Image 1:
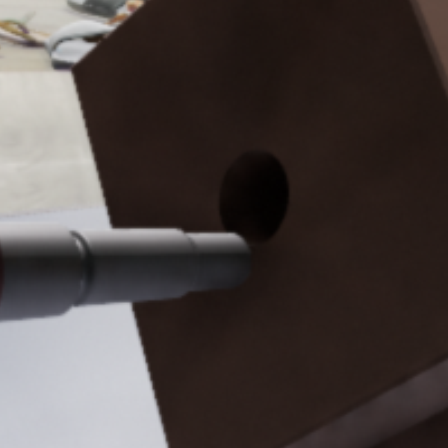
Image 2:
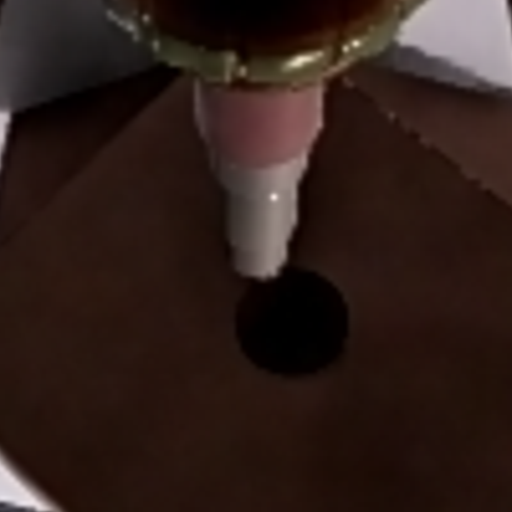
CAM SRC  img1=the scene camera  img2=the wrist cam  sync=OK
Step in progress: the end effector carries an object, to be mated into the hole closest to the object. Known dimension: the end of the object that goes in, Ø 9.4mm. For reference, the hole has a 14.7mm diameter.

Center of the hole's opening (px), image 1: (253, 198)
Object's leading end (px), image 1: (237, 260)
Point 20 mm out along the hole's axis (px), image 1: (124, 181)
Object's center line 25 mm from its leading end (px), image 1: (52, 269)
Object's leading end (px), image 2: (256, 252)
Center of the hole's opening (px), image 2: (291, 321)
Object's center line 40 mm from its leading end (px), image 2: (260, 81)
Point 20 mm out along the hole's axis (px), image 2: (293, 267)
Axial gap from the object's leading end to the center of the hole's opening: 3.2 mm
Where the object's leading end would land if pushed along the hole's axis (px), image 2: (256, 261)
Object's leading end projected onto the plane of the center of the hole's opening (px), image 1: (255, 261)
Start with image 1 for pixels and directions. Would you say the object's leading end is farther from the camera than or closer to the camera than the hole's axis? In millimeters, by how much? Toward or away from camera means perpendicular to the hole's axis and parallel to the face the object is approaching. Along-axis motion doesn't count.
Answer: Closer, 2.0 mm
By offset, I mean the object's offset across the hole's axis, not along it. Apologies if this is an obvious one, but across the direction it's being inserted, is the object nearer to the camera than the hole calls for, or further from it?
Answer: nearer
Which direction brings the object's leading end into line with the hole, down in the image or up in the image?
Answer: Up
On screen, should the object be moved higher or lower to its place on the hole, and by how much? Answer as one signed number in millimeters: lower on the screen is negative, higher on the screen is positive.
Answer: +9.4 mm
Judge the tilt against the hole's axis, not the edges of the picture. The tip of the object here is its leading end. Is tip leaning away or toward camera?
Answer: toward
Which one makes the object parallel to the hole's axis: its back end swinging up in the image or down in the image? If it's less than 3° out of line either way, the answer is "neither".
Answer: Up
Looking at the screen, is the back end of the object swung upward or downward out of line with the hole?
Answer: downward
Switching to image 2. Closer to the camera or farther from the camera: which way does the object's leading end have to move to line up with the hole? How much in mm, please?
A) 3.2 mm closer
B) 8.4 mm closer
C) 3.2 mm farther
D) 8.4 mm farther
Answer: B
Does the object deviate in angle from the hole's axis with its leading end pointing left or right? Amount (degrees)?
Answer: Left, 1°
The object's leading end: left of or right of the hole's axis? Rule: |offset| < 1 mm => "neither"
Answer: Left
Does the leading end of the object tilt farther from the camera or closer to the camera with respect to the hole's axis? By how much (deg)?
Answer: Closer, 6°
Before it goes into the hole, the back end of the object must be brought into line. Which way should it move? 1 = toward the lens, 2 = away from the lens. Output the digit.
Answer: 1
